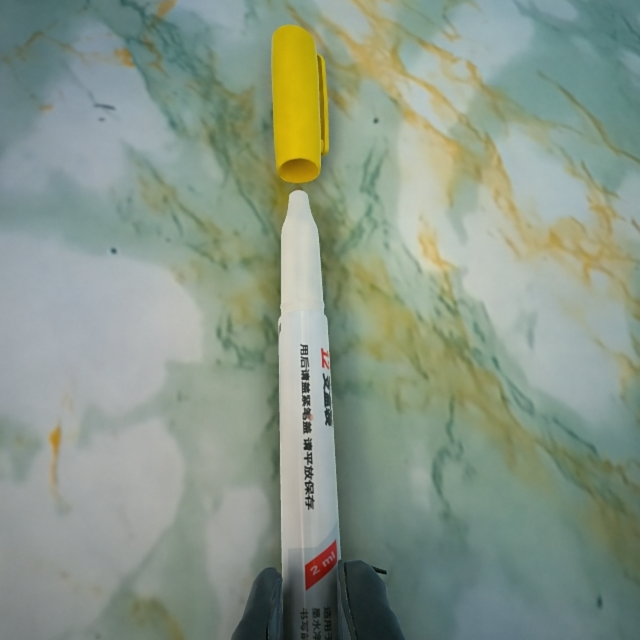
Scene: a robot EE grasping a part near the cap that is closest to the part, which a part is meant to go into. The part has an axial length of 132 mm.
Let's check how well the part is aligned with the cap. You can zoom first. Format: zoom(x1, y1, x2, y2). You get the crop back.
zoom(170, 100, 380, 310)
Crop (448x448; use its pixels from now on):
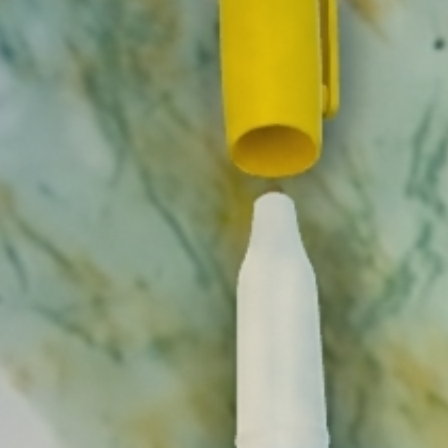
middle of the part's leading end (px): [273, 184]
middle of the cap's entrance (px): [274, 152]
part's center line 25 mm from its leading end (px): [280, 396]
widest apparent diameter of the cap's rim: 82 px
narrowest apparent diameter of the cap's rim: 50 px
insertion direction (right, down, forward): [-0.05, -0.93, 0.36]
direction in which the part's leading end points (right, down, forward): [-0.04, -0.92, 0.38]
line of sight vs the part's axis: 54 degrees
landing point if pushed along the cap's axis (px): [270, 117]

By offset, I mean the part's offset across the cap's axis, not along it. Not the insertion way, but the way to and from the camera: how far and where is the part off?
6.1 mm too close to the camera
